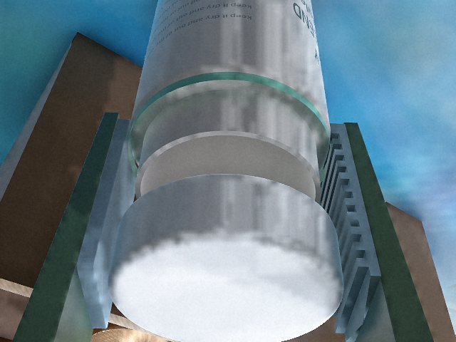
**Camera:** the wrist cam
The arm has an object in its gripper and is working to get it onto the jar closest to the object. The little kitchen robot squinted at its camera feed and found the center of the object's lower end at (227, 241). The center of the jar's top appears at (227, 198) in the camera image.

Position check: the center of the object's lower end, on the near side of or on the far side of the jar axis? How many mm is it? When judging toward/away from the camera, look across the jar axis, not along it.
7.5 mm to the far side

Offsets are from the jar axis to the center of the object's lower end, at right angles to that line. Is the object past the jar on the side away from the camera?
Yes

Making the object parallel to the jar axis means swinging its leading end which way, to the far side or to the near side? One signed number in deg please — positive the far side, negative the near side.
1

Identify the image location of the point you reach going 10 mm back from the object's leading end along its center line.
(225, 278)

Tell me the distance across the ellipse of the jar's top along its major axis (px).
186

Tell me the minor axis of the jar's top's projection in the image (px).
119

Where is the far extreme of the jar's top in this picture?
(225, 250)

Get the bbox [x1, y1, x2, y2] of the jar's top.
[135, 130, 320, 250]

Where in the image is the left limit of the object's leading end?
(119, 237)

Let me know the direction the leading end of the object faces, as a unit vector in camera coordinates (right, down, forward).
[0.02, -0.75, 0.66]

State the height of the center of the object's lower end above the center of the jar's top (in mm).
6.8

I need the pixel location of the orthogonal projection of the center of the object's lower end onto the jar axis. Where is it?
(226, 221)

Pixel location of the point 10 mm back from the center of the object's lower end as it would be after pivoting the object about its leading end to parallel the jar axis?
(225, 278)

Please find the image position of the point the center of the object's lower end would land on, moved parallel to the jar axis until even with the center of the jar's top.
(227, 217)

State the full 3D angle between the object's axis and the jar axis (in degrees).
1
